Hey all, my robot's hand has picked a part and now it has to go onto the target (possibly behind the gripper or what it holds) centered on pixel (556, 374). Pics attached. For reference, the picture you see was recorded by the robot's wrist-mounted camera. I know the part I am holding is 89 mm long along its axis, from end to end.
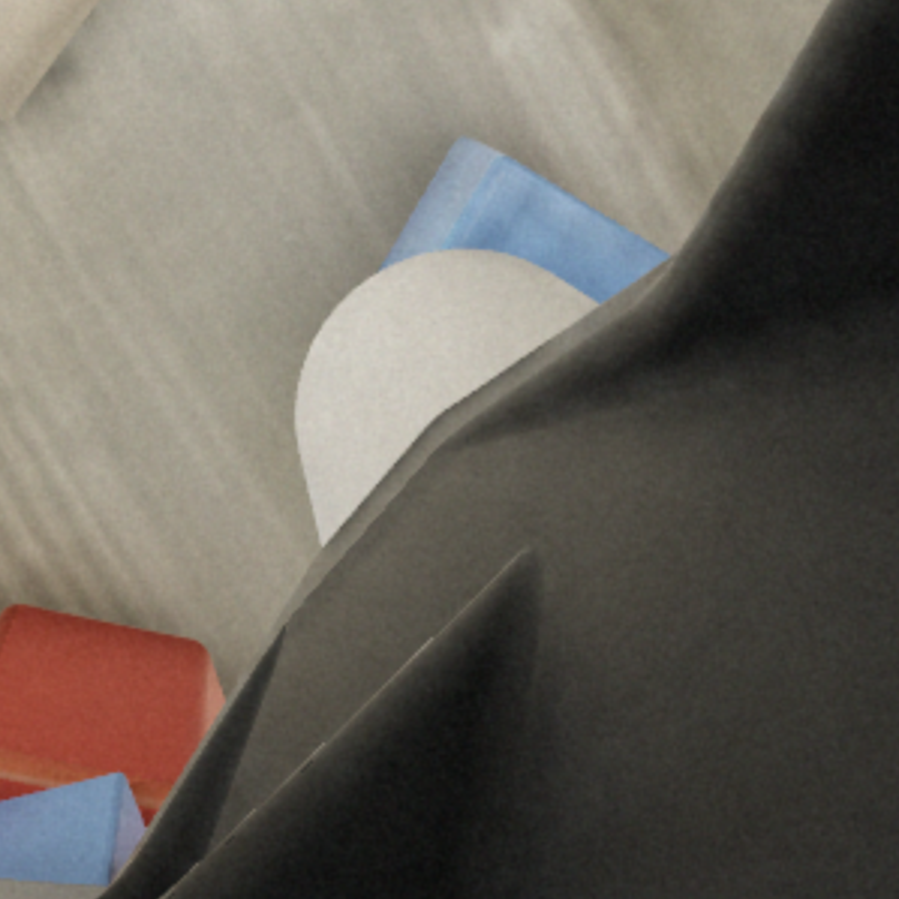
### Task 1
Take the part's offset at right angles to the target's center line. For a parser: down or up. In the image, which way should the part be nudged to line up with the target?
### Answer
up
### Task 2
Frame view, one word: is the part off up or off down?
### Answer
down
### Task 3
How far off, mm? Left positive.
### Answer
8.8 mm
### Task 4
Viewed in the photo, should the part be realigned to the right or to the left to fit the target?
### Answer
Right
